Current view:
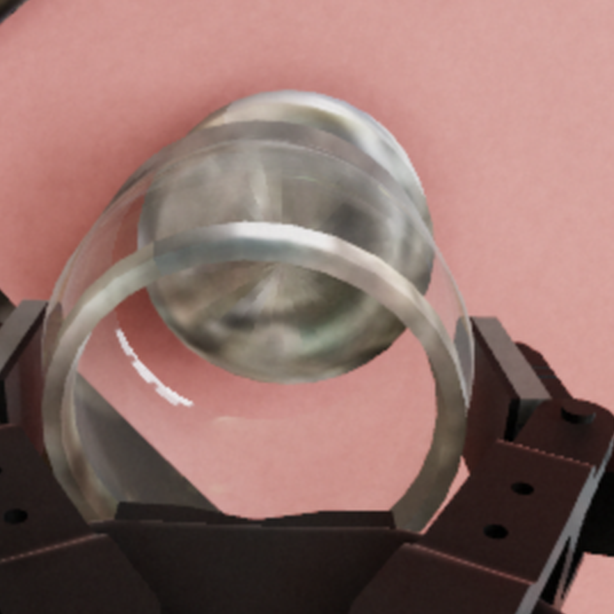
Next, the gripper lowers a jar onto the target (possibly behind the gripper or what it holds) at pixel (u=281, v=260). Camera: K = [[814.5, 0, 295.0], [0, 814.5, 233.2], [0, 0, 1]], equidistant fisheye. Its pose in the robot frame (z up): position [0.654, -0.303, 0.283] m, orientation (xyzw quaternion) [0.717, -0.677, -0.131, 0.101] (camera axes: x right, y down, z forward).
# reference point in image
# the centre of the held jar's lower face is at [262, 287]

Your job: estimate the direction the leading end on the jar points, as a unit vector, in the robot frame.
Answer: [-0.01, 0.06, -1.00]
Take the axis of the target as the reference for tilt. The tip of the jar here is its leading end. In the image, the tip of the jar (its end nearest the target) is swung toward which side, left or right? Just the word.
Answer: left
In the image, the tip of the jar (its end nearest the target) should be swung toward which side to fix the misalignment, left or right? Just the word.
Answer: right
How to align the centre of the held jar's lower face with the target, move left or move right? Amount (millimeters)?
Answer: right, 3 mm
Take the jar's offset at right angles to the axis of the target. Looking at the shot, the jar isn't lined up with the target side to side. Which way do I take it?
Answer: Right
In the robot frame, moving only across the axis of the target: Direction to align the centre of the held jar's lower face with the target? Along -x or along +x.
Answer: +x
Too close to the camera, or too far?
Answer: Too far.
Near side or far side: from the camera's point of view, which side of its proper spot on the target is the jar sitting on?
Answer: Far side
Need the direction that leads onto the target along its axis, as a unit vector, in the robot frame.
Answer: [0.00, 0.00, -1.00]
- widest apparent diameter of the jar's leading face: 319 px
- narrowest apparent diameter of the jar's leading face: 295 px
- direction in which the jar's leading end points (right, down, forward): [-0.01, -0.31, 0.95]
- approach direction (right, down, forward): [0.05, -0.32, 0.95]
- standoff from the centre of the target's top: 6 mm
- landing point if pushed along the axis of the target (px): [264, 277]
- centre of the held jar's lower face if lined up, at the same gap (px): [280, 270]
